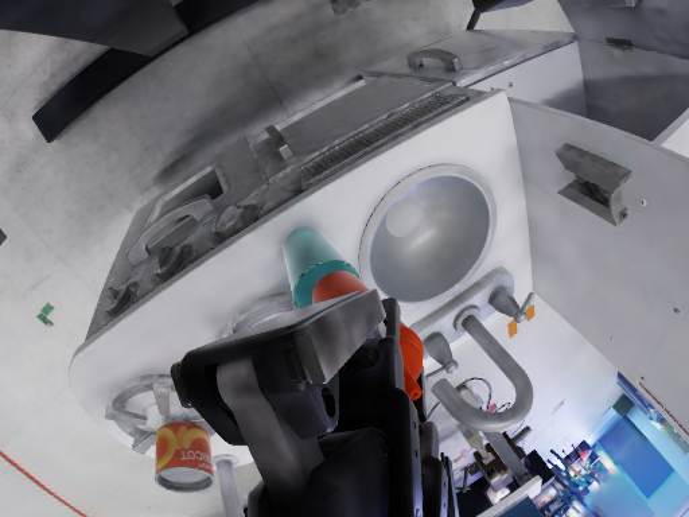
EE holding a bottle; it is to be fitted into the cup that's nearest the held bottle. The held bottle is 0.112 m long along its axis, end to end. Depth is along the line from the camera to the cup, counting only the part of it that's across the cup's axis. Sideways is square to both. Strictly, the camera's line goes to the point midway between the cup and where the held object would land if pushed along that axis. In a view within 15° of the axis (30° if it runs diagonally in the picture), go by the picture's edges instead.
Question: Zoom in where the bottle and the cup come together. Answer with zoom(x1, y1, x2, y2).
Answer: zoom(200, 140, 500, 440)
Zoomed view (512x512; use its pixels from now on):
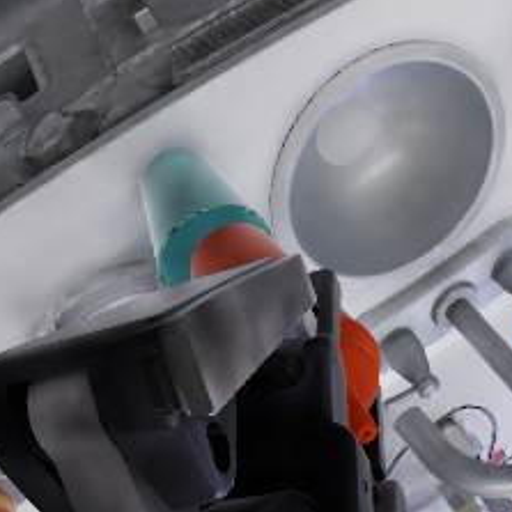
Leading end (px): (234, 265)
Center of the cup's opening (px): (216, 256)
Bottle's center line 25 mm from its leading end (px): (253, 290)
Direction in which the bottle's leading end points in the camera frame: [-0.28, -0.25, 0.93]
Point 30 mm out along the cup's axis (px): (240, 302)
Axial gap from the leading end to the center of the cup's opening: 13.8 mm
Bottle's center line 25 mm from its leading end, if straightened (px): (256, 306)
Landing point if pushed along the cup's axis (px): (223, 245)
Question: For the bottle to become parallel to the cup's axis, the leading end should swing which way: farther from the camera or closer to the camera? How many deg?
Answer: 15.4 degrees closer
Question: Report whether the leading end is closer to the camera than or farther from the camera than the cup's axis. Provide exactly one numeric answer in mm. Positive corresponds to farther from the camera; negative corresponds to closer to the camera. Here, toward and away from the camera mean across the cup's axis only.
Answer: -3.5
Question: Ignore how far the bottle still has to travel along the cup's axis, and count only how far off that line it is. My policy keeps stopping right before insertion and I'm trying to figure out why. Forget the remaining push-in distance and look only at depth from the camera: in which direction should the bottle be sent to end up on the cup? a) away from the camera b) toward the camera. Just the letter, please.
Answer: a
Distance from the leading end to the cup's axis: 5.6 mm
